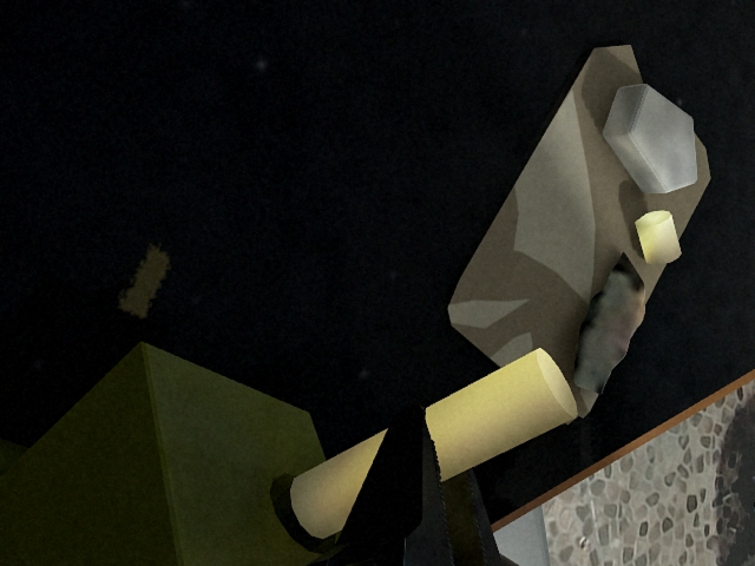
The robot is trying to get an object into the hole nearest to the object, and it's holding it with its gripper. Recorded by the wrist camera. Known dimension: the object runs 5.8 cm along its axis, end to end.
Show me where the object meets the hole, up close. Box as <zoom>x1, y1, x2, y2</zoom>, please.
<zoom>200, 276, 490, 566</zoom>
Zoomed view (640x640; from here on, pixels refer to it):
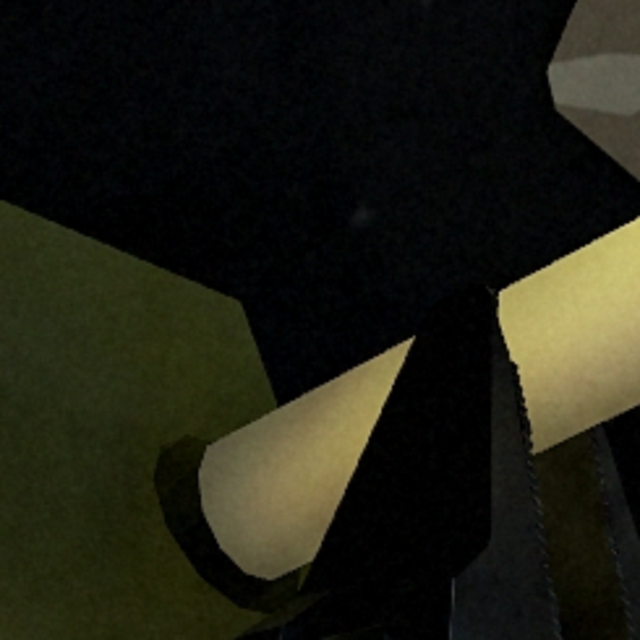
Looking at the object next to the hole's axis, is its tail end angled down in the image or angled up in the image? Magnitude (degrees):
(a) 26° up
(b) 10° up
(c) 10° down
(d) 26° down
c
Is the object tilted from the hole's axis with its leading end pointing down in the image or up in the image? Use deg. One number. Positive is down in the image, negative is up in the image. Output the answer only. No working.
-10
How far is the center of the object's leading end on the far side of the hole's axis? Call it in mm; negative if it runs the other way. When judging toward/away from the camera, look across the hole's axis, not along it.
0
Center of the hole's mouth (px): (229, 522)
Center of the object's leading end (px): (248, 506)
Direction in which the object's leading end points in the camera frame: [-0.79, 0.49, 0.37]
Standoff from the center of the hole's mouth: 3 mm
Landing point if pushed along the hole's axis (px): (227, 523)
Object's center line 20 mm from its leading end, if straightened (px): (402, 383)
